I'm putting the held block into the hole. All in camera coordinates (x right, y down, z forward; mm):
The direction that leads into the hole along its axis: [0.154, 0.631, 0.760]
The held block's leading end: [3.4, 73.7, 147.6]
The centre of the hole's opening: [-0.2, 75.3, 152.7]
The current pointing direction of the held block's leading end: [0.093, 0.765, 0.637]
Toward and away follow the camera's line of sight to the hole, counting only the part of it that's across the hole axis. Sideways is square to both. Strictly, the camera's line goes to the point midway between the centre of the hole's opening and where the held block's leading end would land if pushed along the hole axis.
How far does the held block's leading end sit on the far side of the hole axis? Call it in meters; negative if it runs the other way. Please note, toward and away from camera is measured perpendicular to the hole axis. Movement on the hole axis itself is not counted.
-0.0040
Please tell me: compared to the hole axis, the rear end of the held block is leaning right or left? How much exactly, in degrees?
8° right
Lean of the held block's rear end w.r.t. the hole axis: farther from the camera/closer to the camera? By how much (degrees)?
7° farther
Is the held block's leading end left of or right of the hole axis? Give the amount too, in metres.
0.0026 m right
